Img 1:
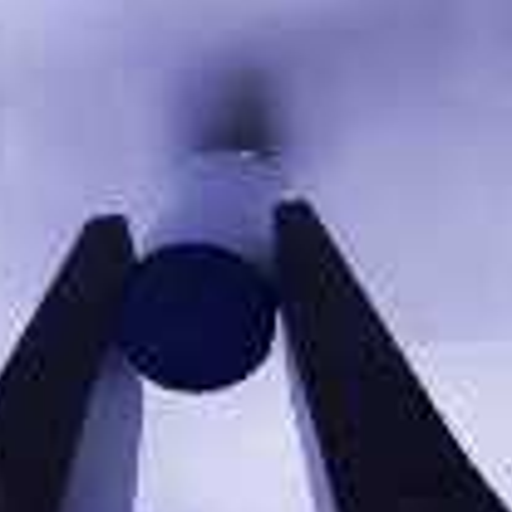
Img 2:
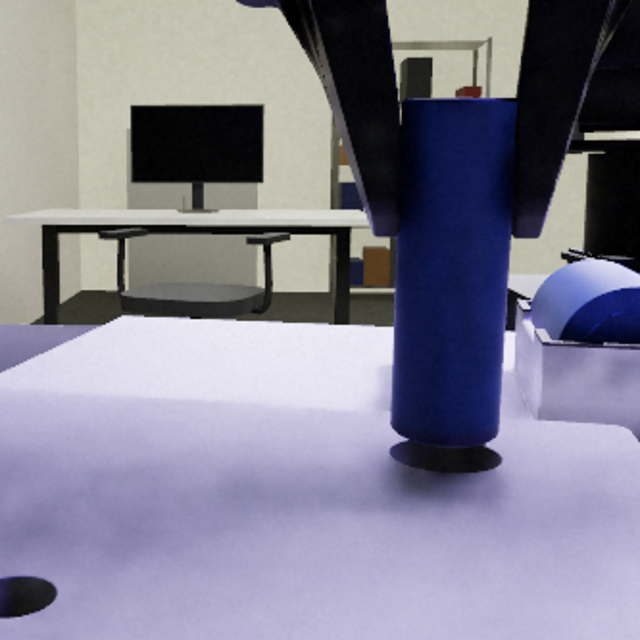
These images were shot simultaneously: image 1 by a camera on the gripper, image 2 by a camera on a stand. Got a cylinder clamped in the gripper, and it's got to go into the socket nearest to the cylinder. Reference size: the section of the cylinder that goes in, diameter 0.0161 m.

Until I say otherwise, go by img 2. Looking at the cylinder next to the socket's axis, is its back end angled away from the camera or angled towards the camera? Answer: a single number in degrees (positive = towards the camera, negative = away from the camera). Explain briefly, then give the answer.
If it were straight, the cylinder would be seen about 74° from end-on
It's seen about 69° from end-on
Its back end leans 74 - 69 = 5° towards the camera, so its leading end points away from the camera
Answer: 5
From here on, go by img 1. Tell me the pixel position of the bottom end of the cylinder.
x=227, y=206
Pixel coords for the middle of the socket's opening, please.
x=228, y=207
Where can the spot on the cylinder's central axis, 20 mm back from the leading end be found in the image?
x=217, y=244
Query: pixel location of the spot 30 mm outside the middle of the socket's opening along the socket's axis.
x=216, y=286
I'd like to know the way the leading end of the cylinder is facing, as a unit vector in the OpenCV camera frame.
[0.08, -0.12, 0.99]
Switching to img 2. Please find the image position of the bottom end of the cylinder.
x=443, y=429
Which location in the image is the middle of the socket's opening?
x=444, y=454
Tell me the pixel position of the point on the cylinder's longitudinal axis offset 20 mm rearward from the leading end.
x=449, y=301
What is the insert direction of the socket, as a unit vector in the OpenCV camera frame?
[0.00, 0.99, 0.13]
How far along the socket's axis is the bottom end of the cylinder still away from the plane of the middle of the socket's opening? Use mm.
4.4 mm
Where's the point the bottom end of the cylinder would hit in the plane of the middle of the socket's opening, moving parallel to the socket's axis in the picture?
x=442, y=456
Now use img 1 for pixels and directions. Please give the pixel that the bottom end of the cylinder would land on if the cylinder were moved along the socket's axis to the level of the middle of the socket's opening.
x=229, y=197
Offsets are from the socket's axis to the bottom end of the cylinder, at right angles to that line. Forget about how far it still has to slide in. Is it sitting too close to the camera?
Yes
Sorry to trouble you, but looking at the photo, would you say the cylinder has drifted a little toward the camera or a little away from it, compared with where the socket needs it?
toward
